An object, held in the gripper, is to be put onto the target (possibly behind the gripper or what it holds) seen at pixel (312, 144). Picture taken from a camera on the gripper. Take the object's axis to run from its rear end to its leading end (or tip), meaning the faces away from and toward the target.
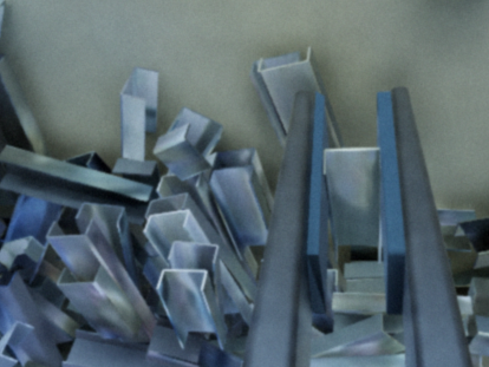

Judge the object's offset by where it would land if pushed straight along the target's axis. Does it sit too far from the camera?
Yes.
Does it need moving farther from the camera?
No.
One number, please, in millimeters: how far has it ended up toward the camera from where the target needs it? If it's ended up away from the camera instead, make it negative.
-9 mm
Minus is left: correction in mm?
-11 mm
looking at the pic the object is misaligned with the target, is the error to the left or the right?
to the right
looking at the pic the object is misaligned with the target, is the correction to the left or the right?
to the left
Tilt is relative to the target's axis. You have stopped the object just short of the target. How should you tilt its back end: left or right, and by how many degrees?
Left, 3°
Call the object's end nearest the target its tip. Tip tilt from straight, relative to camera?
15° toward the camera.
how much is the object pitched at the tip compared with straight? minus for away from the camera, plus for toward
+15°
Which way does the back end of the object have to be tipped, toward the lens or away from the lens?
Toward the lens
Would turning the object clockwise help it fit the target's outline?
No.
